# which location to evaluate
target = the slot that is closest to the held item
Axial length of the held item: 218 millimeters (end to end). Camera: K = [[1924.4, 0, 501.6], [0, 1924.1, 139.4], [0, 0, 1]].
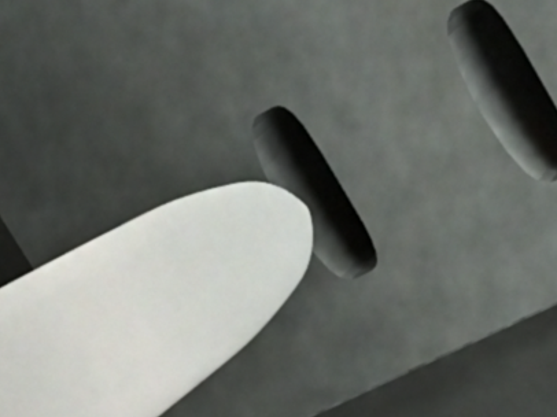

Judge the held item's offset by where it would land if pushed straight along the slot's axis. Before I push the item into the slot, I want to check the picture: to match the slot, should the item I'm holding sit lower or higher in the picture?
lower
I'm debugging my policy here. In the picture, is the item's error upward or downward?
Upward
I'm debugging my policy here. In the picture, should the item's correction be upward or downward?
Downward
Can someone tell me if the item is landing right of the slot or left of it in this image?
It's landing right of it.
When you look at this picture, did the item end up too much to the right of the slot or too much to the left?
right
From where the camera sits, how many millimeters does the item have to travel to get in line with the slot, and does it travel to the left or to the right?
5.3 mm, to the left
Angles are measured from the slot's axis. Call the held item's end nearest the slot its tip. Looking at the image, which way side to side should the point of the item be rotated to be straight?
Left
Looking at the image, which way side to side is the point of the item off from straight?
Right
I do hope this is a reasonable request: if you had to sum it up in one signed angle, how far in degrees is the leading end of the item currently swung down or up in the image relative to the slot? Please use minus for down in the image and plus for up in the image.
-3°
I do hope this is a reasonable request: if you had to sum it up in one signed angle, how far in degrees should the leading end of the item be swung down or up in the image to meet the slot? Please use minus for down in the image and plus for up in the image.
+3°
